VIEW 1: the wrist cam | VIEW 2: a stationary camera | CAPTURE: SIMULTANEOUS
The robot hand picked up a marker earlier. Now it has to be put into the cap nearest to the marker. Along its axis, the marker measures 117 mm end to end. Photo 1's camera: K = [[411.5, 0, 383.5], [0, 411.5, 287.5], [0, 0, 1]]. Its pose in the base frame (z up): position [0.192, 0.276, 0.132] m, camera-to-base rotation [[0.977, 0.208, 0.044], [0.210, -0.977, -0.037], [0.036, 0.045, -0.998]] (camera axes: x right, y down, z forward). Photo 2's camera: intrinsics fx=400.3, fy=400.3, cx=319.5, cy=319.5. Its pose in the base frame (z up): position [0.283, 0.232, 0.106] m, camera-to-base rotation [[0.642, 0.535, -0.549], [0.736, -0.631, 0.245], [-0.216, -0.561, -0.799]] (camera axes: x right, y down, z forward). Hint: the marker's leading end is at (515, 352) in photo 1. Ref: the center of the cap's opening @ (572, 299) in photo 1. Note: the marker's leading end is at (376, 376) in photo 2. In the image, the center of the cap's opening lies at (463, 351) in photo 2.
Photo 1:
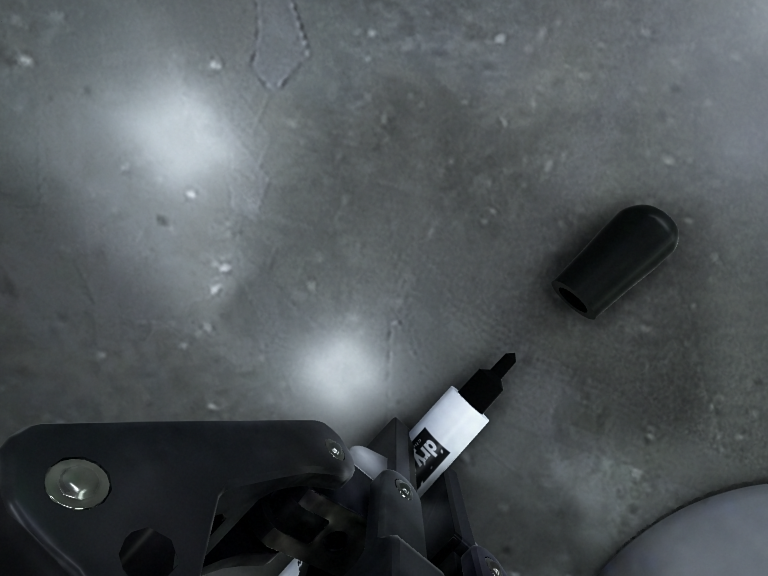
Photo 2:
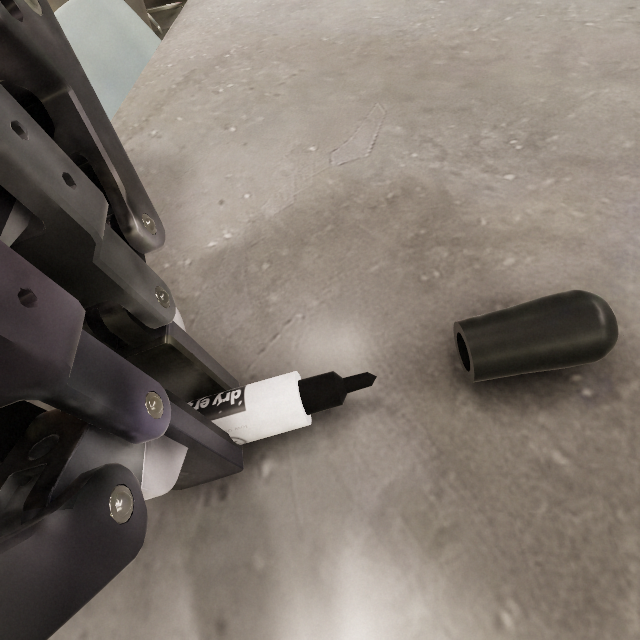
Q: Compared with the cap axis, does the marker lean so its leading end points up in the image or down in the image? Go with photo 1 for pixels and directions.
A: up

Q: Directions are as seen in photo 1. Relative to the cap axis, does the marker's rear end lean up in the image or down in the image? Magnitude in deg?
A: down, 4°

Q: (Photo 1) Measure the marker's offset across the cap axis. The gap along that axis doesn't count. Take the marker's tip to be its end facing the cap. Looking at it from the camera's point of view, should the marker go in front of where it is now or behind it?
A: front

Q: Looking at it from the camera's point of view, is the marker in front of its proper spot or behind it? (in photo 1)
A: behind

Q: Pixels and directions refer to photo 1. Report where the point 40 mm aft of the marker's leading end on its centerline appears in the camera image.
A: (429, 448)

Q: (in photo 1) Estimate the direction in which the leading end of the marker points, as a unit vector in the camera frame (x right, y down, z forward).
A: [0.67, -0.74, -0.01]

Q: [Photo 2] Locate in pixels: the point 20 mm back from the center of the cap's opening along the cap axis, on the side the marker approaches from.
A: (388, 368)

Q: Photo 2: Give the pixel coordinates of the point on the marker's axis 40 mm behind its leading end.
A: (238, 415)

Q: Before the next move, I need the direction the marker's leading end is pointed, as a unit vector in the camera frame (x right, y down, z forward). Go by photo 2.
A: [0.96, -0.28, -0.06]

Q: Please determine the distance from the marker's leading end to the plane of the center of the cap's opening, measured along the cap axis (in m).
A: 0.0234 m

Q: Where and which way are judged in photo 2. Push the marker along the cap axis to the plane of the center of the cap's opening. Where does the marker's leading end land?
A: (463, 357)

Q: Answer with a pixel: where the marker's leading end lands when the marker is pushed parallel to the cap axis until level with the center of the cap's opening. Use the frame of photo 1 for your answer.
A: (570, 300)

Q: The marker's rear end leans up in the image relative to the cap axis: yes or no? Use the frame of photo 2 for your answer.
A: no

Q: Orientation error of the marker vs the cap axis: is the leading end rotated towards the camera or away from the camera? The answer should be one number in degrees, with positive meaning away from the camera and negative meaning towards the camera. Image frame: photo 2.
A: 3
